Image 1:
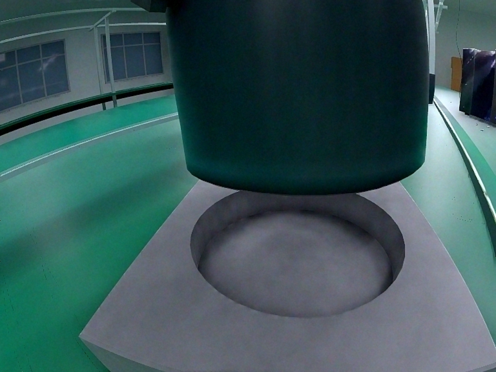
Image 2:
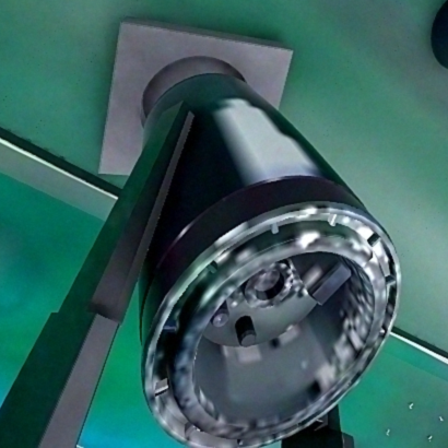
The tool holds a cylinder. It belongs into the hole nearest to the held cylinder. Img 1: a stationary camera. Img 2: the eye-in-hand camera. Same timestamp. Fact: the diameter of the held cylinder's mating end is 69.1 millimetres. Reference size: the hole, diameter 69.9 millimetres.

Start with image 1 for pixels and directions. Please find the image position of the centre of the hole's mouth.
(299, 227)

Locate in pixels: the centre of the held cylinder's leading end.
(305, 151)

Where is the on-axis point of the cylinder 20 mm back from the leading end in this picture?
(301, 83)

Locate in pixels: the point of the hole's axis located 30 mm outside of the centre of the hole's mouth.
(303, 136)

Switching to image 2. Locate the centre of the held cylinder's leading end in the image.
(208, 133)

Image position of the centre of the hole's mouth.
(197, 109)

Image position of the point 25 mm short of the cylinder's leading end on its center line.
(219, 161)

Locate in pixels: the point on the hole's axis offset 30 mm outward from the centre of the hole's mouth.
(202, 137)

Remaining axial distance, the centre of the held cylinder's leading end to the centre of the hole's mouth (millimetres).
24.3 mm

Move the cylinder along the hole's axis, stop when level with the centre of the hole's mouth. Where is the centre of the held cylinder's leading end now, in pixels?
(204, 111)

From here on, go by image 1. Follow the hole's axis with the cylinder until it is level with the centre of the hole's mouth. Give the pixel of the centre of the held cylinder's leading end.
(301, 220)

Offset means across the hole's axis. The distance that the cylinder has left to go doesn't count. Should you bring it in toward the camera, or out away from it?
In toward the camera

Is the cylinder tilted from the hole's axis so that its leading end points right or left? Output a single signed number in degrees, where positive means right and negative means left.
4

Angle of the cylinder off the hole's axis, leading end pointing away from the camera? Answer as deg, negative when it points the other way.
-5

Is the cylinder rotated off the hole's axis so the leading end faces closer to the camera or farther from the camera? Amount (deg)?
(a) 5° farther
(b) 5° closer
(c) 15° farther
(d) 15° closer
b

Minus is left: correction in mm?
-0.7 mm

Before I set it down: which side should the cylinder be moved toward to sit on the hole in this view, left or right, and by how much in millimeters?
Left, 0.7 millimeters

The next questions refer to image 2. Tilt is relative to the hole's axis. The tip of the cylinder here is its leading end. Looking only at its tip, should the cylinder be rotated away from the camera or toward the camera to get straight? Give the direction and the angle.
Toward the camera, 2°
